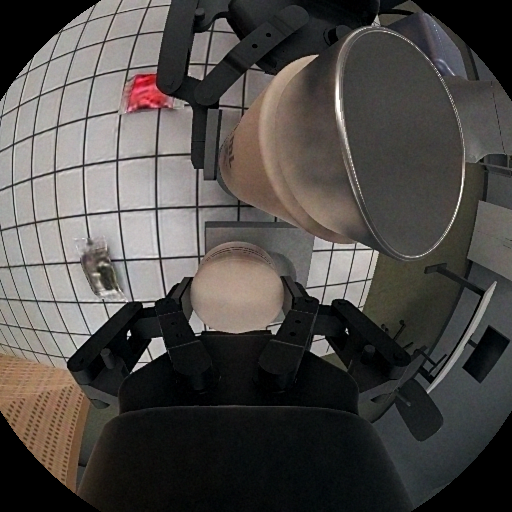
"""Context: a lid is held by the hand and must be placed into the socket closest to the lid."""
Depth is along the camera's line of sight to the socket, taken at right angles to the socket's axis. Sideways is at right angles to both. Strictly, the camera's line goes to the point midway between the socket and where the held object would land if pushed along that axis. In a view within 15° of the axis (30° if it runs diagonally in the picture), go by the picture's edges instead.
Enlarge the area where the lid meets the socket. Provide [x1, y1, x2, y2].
[130, 130, 390, 390]
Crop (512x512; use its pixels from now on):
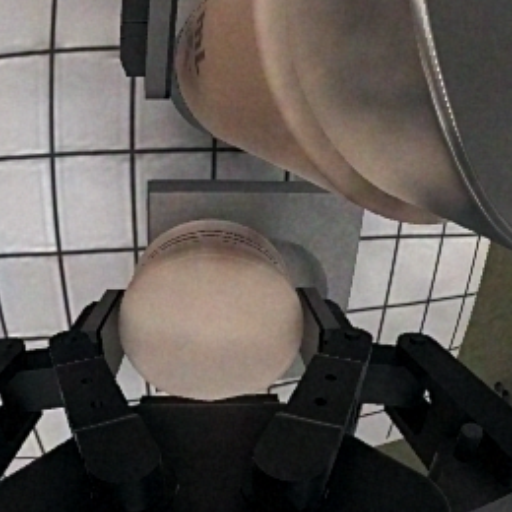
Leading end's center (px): [211, 295]
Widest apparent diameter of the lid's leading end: 158 px
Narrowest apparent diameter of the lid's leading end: 140 px
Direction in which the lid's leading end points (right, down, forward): [-0.08, -0.36, 0.93]
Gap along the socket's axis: 18.0 mm
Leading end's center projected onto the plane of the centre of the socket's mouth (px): [203, 277]
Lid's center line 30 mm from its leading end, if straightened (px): [228, 335]
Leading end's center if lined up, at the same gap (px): [277, 323]
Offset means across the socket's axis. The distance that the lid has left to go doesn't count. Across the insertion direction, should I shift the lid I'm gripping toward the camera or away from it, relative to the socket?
I should shift it away from the camera.
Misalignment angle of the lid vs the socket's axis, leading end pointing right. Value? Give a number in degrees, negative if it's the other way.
10.4
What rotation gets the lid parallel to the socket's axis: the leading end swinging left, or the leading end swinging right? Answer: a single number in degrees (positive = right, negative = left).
-10.4
